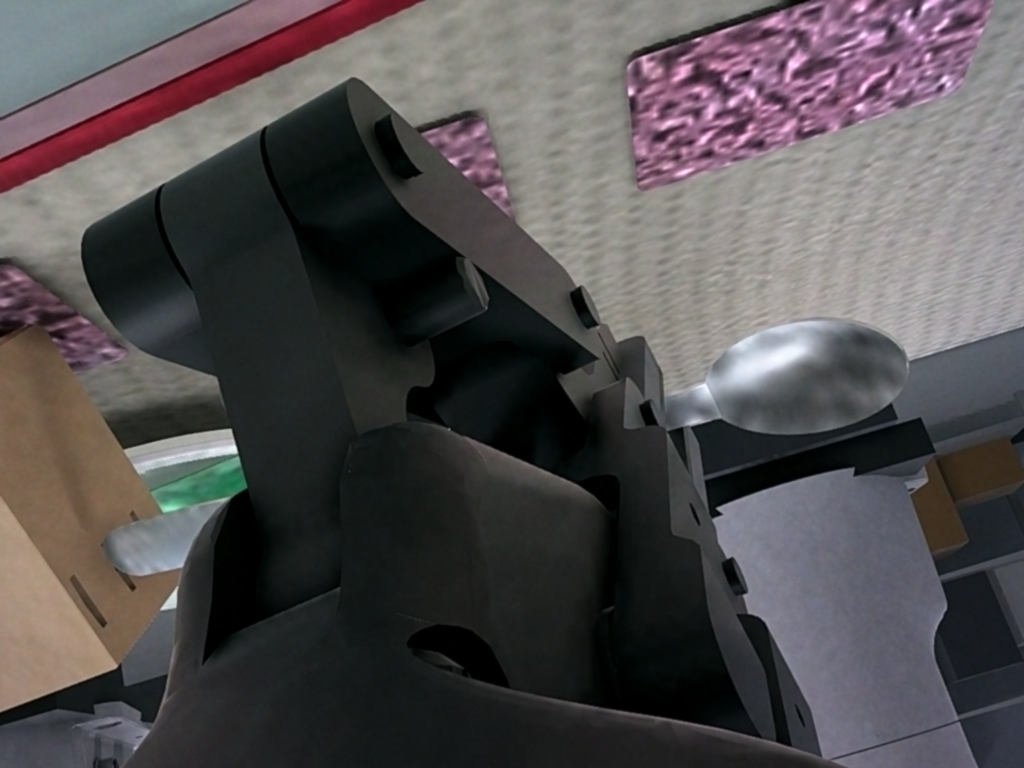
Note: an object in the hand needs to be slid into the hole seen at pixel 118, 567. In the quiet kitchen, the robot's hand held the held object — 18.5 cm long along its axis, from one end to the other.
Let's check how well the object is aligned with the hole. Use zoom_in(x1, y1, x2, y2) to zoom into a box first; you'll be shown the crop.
zoom_in(0, 390, 340, 730)
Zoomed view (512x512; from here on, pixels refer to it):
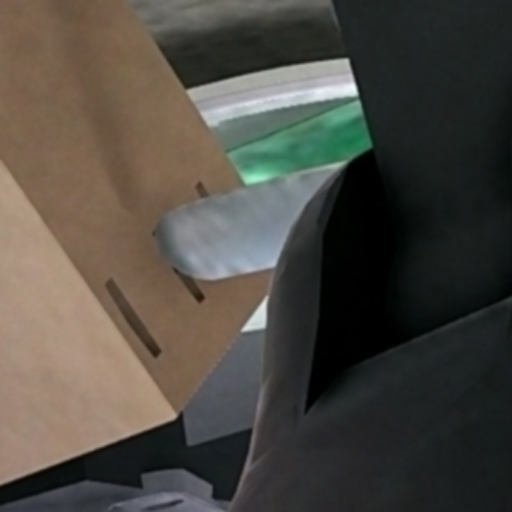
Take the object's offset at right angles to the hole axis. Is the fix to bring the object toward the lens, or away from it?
Away from the lens, 9.6 mm.
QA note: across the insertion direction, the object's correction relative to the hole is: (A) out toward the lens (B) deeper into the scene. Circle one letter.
B
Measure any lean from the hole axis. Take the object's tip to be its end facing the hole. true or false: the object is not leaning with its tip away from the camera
false
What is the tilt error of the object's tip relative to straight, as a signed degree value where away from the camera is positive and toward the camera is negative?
+18°
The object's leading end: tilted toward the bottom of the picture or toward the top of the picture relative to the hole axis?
Up
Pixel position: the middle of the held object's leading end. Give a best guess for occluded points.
(163, 252)
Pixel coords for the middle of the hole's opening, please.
(178, 266)
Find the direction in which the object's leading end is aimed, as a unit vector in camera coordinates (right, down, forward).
[-0.79, 0.24, 0.56]
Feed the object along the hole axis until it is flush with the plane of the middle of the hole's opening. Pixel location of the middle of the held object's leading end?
(133, 264)
